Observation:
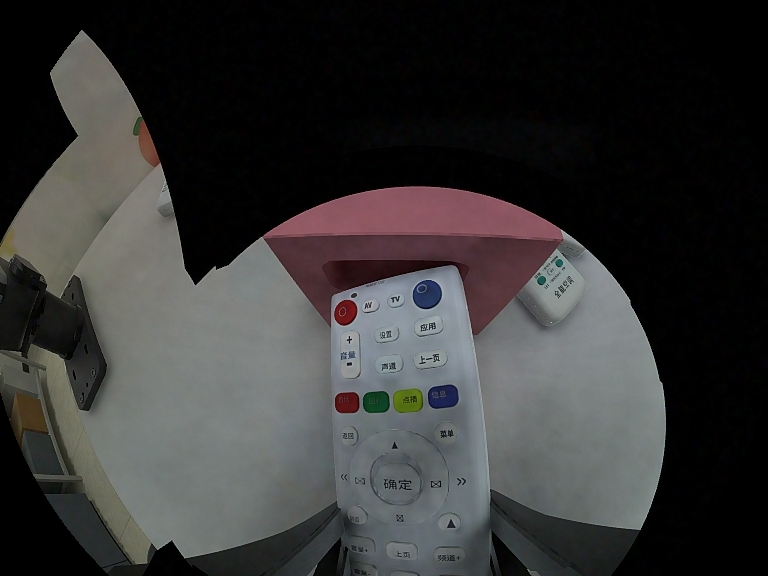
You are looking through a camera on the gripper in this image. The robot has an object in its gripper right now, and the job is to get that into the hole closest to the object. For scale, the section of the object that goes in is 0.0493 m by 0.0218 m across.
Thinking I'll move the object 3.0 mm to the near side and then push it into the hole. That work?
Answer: Not yet. Tilt the object's back end 6° left, pivoting on its leading end. Turn it 21° clockwise, as seen from its back end. Then make that move, and push it straight in.
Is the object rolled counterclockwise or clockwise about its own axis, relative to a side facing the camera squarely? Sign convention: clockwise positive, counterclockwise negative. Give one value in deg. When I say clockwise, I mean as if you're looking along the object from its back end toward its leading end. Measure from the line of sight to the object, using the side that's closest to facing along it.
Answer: -19
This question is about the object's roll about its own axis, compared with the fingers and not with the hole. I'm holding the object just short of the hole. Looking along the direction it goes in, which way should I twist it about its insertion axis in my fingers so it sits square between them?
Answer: Clockwise
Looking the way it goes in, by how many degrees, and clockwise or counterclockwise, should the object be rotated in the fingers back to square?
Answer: It should be rotated 18° clockwise back to square.
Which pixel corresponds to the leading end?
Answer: (395, 284)
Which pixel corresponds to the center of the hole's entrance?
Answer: (395, 277)
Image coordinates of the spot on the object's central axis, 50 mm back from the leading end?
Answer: (406, 421)
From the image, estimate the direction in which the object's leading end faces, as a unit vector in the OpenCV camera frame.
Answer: [-0.06, -0.90, 0.44]
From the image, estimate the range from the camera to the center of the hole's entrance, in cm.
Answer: 10.2 cm
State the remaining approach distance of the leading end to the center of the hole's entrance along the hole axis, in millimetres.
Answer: 1.6 mm
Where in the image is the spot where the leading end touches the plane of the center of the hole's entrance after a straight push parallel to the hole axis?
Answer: (395, 280)
